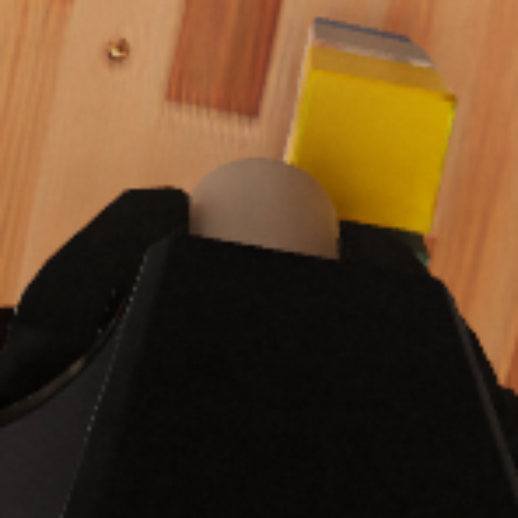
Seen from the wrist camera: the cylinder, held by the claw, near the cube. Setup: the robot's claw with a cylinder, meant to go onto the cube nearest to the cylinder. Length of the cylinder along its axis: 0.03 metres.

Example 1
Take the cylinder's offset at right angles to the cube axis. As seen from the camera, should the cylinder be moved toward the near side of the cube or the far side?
near
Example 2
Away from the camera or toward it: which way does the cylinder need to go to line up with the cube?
toward
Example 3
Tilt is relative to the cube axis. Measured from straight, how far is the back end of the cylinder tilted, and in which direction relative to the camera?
9°, away from the camera
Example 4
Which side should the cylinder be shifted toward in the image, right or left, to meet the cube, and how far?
Right, 22 mm
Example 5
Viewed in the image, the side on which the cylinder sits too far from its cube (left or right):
Left
